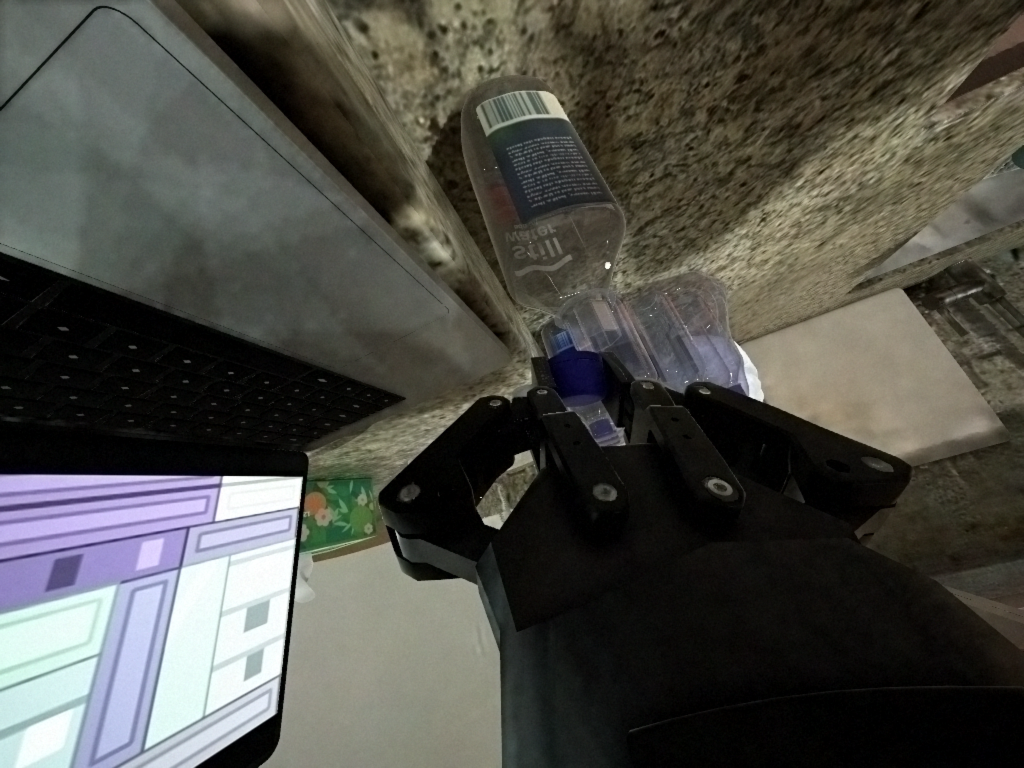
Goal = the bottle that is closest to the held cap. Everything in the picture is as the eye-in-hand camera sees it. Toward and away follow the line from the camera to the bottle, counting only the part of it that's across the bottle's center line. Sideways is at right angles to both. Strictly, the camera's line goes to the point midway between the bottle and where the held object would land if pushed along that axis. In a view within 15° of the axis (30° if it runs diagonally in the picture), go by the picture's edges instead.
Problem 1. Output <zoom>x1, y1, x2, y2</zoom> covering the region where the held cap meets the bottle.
<zoom>470, 280, 650, 460</zoom>
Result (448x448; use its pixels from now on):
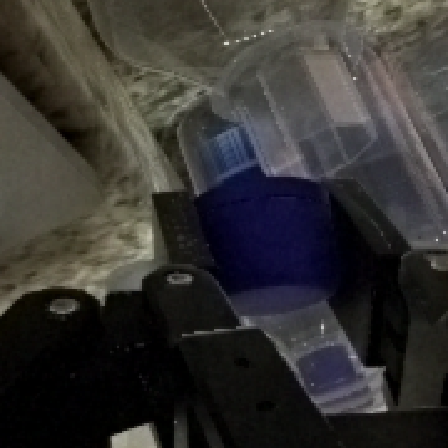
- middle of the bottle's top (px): (320, 154)
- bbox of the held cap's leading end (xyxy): [183, 175, 328, 230]
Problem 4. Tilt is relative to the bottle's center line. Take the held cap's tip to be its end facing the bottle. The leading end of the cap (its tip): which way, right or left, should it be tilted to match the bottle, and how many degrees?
Left, 13°
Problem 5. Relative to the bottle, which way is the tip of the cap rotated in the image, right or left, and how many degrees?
Right, 13 degrees
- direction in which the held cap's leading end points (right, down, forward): [-0.06, -0.95, 0.32]
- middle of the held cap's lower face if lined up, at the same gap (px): (326, 168)
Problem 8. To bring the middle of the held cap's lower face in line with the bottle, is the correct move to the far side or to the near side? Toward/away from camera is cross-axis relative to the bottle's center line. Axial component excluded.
near side
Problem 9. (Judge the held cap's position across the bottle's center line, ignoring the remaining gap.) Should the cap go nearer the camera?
Yes
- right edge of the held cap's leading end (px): (328, 191)
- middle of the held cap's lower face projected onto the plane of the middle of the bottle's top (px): (249, 191)
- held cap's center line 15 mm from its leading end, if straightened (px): (281, 270)
